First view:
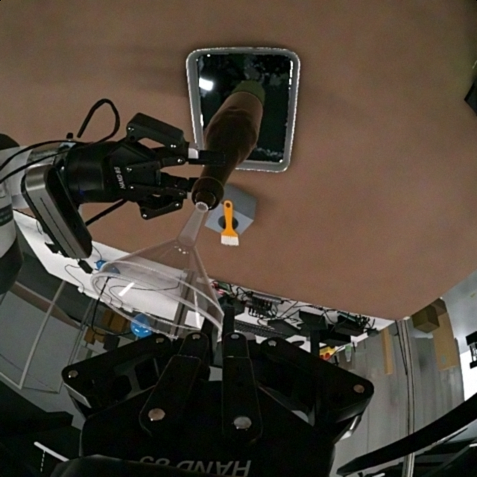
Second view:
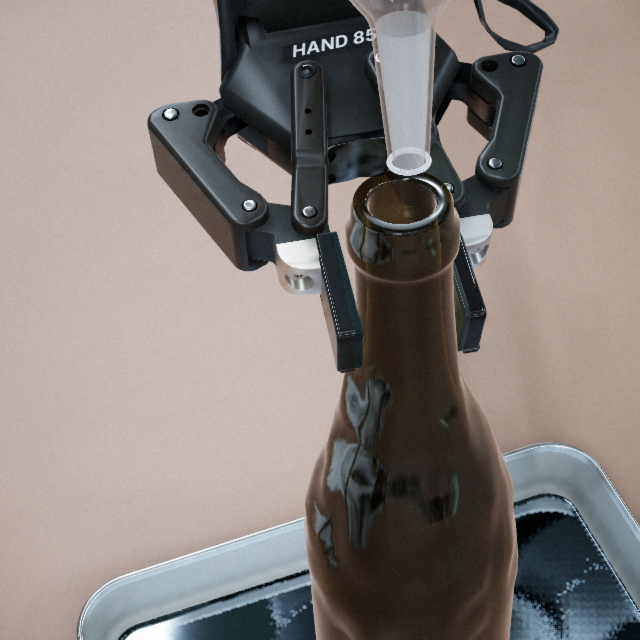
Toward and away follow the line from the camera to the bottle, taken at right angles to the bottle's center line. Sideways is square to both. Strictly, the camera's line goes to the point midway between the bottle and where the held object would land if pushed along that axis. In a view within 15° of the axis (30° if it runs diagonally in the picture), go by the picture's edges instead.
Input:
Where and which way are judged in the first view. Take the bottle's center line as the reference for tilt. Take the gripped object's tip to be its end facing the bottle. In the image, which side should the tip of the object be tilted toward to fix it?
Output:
Left
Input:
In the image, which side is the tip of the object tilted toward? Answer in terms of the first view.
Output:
Right
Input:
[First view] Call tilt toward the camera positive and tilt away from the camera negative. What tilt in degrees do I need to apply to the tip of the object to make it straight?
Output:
-2°
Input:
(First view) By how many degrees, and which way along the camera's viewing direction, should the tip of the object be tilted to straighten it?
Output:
2° away from the camera
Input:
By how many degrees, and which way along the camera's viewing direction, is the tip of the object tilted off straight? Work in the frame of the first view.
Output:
2° toward the camera
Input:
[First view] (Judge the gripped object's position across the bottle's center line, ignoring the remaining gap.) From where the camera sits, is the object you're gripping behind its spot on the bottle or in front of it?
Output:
In front
